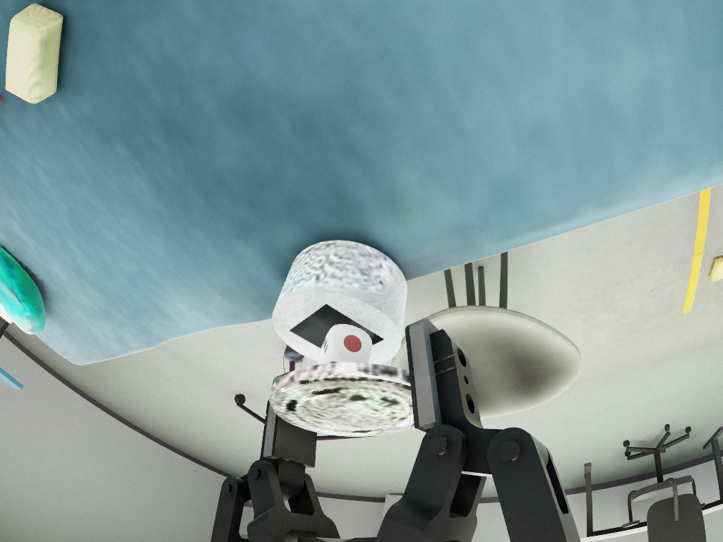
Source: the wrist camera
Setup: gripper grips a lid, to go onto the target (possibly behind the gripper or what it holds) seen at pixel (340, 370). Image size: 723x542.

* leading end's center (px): (353, 402)
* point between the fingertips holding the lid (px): (355, 365)
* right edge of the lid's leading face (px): (432, 405)
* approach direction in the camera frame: [0.17, -0.71, 0.68]
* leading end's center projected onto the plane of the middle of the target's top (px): (360, 367)
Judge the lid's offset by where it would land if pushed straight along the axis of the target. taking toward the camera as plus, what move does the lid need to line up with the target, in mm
-7 mm
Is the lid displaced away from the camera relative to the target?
No
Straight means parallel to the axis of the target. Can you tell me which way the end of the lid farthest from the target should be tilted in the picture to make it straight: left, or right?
Left
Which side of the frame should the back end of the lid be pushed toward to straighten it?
Left
